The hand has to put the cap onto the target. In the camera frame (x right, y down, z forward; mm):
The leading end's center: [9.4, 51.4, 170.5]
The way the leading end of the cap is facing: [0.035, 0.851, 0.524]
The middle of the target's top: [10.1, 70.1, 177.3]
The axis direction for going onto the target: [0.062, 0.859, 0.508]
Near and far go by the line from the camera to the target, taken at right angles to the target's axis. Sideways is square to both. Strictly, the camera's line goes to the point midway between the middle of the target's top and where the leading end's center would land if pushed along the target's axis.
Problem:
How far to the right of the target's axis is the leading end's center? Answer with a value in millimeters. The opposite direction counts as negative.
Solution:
0.5
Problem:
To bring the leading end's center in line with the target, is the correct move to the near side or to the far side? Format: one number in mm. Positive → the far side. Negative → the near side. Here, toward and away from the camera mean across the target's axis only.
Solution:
-3.6
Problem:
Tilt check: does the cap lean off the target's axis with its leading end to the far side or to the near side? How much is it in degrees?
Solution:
1° to the far side
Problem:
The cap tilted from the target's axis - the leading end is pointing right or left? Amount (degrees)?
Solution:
2° left
